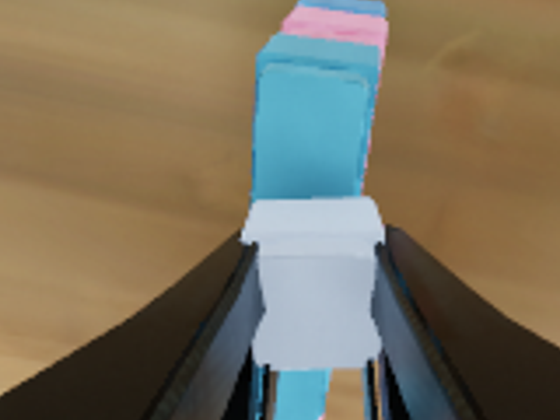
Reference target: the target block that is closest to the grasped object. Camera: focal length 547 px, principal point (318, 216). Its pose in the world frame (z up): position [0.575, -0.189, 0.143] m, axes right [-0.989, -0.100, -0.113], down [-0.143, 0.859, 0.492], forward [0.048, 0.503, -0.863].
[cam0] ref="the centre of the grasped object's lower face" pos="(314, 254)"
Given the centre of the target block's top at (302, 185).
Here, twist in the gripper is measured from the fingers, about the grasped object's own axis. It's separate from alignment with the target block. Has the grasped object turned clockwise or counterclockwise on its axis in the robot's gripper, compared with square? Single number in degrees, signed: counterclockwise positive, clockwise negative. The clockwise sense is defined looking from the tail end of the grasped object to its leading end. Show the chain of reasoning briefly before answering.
Across its leading end, its midline runs from (255, 256) to (373, 253)
Square in the fingers, that would run from (255, 255) to (373, 253)
So it's rolled about 1° counterclockwise
=> +1

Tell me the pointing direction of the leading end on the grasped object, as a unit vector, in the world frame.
[0.10, 0.19, -0.98]

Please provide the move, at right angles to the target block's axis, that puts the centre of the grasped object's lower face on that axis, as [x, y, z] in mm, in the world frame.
[3.6, -10.2, 0.0]

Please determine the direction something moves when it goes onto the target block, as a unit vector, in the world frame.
[0.00, 0.00, -1.00]

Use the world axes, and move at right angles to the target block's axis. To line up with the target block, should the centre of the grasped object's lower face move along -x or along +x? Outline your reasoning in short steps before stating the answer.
Move right ≈ -4.9 mm, along [-0.99, 0.13, 0.00]
Move farther from the camera ≈ -9.7 mm, along [0.13, 0.99, 0.00]
x: -4.9 × -0.99 + -9.7 × 0.13 = 3.6 mm
=> +x

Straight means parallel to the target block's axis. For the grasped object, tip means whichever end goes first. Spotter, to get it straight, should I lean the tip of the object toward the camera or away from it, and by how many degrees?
Toward the camera, 12°

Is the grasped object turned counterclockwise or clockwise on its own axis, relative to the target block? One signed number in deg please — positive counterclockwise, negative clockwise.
+8

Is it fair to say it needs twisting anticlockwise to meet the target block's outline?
No

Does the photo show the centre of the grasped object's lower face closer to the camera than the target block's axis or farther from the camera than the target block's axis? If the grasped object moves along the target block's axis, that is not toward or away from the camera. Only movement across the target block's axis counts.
Farther

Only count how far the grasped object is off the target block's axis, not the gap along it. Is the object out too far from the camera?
Yes

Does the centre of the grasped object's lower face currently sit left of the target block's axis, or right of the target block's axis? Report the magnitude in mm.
4.9 mm right

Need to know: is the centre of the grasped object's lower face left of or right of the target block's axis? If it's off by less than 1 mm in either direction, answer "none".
Right

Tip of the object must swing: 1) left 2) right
2

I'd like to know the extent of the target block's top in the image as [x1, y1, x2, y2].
[247, 67, 370, 281]

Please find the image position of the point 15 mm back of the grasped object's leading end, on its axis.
(314, 295)

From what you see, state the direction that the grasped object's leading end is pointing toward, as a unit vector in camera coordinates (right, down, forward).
[-0.01, -0.33, 0.94]

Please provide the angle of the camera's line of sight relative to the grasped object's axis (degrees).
23

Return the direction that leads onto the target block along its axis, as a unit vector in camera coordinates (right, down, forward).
[0.11, -0.49, 0.86]

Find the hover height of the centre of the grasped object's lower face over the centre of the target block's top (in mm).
5.0

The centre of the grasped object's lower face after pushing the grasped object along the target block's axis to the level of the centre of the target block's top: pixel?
(318, 239)
